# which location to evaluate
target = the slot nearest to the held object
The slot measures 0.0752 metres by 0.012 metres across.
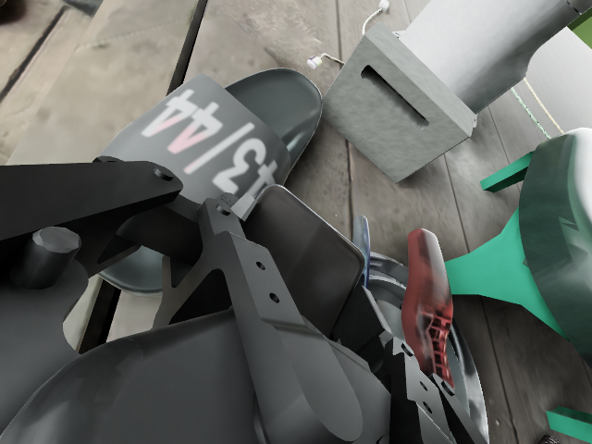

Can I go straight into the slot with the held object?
No. Tilt the held object's tail end 2° right and 10° up in the image, pivoting on its leading end. Turn it 4° counterclockwise, as seen from its tail end. Shift the held object 0.0030 m left. Then push it straight in.

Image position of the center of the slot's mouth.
(394, 99)

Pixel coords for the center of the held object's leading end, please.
(321, 219)

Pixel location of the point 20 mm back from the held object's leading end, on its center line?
(302, 249)

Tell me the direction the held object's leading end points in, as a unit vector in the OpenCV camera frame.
[0.52, -0.77, 0.37]

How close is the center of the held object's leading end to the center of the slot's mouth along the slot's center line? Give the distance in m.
0.1519 m

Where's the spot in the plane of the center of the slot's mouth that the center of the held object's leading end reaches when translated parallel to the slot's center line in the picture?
(398, 100)
